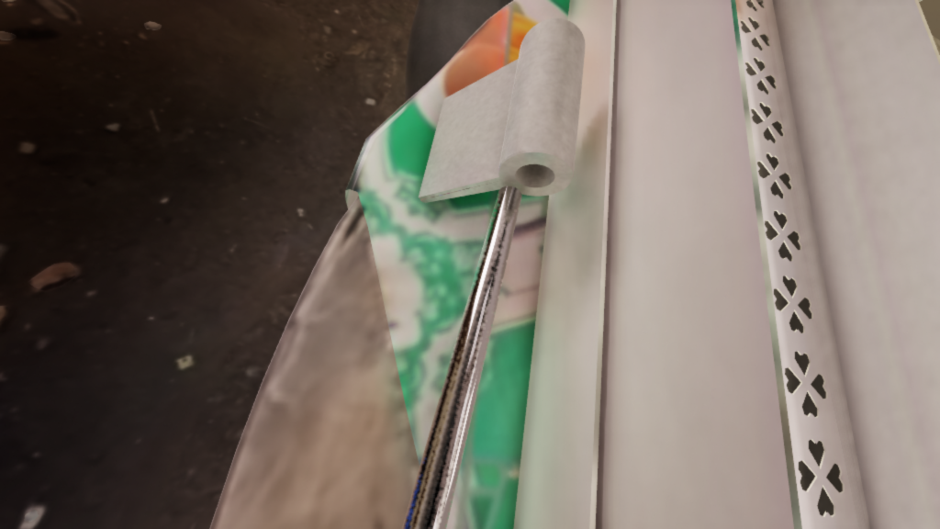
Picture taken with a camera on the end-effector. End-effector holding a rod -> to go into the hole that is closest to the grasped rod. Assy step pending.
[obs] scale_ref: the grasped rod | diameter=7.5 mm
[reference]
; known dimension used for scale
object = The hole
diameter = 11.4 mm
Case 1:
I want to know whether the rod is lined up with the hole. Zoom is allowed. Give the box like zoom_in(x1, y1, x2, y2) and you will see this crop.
zoom_in(460, 130, 590, 260)
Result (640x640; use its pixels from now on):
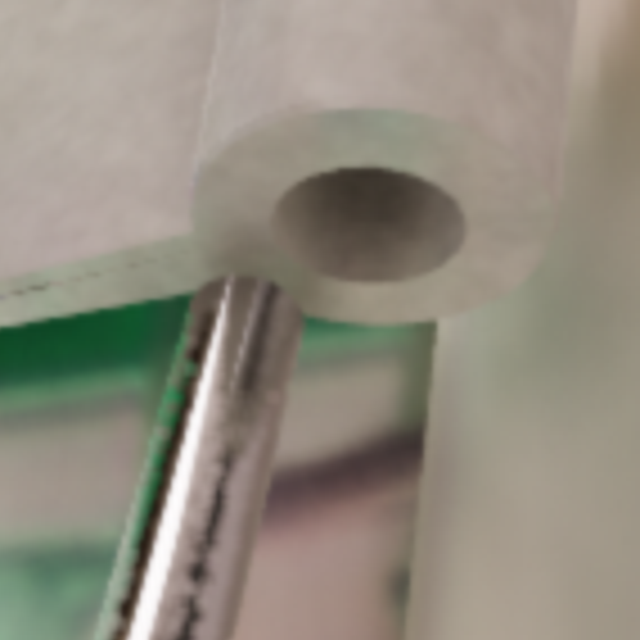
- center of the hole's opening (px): (366, 228)
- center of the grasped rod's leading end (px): (245, 320)
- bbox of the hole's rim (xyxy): [271, 167, 466, 283]
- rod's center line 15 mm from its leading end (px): (199, 500)
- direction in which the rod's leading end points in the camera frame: [0.25, -0.83, 0.50]
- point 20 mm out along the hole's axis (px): (325, 539)
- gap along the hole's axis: 2.5 mm
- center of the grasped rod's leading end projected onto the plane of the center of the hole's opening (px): (251, 286)
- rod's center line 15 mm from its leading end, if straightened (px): (211, 534)
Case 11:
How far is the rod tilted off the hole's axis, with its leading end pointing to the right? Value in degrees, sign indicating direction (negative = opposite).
3
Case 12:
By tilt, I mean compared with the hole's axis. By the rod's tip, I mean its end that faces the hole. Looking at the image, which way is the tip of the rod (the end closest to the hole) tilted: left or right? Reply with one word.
right
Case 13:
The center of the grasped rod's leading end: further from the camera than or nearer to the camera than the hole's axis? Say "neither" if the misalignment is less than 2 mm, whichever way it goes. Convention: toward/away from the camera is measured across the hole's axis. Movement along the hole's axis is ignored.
further
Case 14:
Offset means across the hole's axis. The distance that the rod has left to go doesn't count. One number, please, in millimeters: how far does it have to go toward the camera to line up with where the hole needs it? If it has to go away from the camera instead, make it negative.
+7.5 mm
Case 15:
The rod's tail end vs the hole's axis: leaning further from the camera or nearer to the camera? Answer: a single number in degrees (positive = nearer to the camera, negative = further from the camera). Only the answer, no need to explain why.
14
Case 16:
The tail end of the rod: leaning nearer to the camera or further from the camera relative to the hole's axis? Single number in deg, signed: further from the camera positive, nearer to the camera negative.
-14
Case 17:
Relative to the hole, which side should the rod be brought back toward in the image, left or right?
Right
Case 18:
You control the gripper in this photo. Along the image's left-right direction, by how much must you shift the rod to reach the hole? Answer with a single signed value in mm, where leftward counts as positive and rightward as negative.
-6.5 mm
